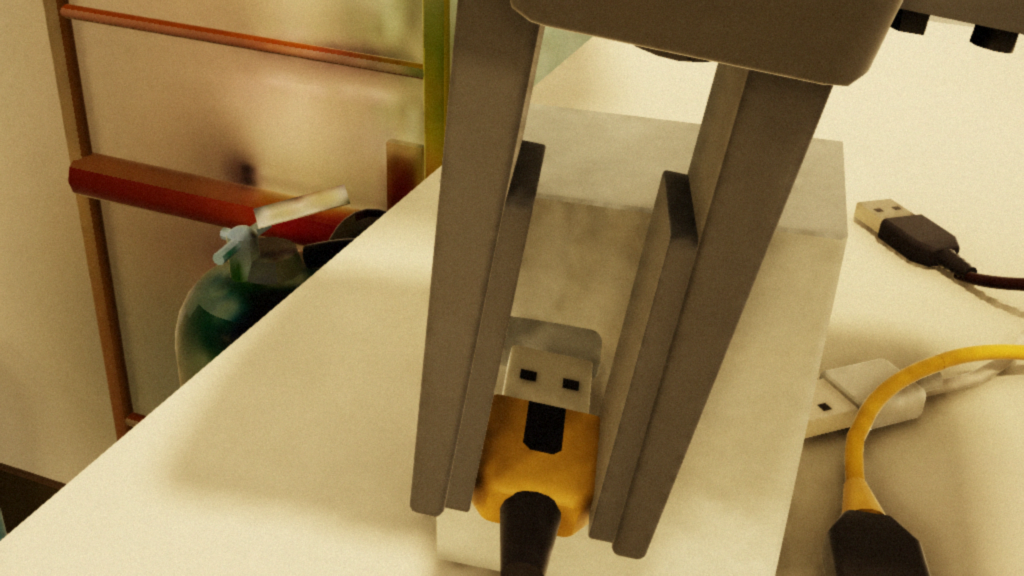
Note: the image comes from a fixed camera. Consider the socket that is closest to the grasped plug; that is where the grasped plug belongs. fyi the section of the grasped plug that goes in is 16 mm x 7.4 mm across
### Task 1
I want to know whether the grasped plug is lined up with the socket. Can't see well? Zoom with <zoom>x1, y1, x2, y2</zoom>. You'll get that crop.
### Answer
<zoom>350, 136, 790, 576</zoom>
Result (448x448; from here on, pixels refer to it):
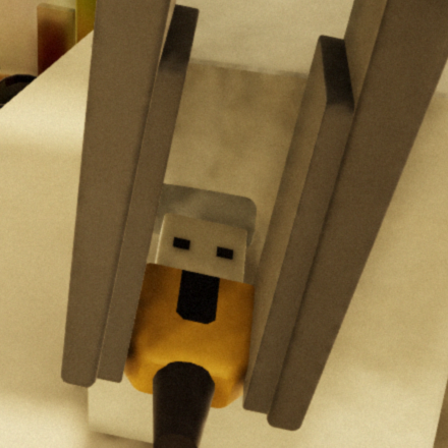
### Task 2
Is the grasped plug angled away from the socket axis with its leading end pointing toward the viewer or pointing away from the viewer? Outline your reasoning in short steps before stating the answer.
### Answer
Leading end at (203, 231)
30 mm back along its center line: (183, 389)
If it were straight, that would be at (151, 364)
The difference has a component of 13.6 px away from the viewer
At about 6.25 px/mm, that's 13.6 / 6.25 = 2.2 mm
Its back end leans asin(2.2 / 30) = 4° that way, so its leading end points toward the viewer
Final answer: toward
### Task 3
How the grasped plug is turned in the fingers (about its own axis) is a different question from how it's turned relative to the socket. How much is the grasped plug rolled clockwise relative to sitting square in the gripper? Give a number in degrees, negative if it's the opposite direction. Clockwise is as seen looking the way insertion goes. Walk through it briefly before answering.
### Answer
Across its leading end, its midline runs from (162, 222) to (244, 240)
Square in the fingers, that would run from (162, 223) to (244, 240)
So it's rolled about 1° clockwise
Final answer: 1
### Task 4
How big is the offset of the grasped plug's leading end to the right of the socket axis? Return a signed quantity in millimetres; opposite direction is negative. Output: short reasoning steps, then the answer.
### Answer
Leading end at (203, 231), socket at (195, 214)
Gap along the axis ≈ 2.9 mm
Pushed straight in, it lands at (207, 221)
Its miss has a component of 13.7 px to the right
Scale that way ≈ 6.9 px/mm
Offset = 13.7 / 6.9 = 2.0 mm
Final answer: 2.0
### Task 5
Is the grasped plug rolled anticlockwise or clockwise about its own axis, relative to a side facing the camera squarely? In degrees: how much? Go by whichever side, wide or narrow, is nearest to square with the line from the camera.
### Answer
clockwise, 6°
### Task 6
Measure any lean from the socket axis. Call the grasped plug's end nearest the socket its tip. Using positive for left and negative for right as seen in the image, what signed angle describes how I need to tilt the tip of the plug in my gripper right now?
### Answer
-9°
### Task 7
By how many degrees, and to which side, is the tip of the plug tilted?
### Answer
9° to the left
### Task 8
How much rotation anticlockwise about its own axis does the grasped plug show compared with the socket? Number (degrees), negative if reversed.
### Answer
-10
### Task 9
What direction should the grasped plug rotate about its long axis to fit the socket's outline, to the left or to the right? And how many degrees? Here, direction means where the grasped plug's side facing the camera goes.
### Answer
left, 10°
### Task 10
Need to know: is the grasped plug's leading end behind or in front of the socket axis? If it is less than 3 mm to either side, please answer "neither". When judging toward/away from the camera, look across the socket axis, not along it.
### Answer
neither
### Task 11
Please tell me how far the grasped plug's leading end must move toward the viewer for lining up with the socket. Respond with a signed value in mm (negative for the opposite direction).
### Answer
0.2
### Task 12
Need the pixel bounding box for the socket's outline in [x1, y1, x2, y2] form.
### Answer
[136, 178, 257, 250]
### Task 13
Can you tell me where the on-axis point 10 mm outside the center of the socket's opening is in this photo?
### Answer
(179, 252)
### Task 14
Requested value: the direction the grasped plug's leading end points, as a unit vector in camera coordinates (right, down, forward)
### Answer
[0.11, -0.58, 0.81]
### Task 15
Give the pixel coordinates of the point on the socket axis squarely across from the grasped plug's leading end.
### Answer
(191, 225)
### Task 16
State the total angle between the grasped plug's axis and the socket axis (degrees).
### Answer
10°
